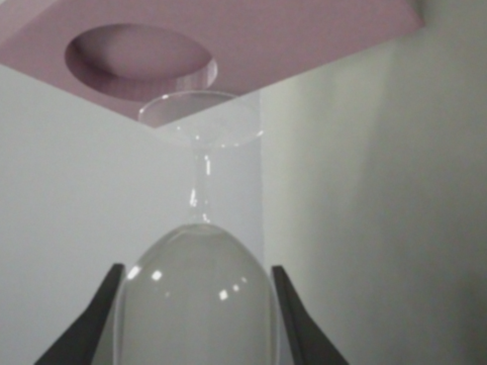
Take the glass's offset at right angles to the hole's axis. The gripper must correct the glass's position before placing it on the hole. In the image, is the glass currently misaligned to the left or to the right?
To the right

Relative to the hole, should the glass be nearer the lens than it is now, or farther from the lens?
Nearer

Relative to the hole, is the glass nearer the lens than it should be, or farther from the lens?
Farther

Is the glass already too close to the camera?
No
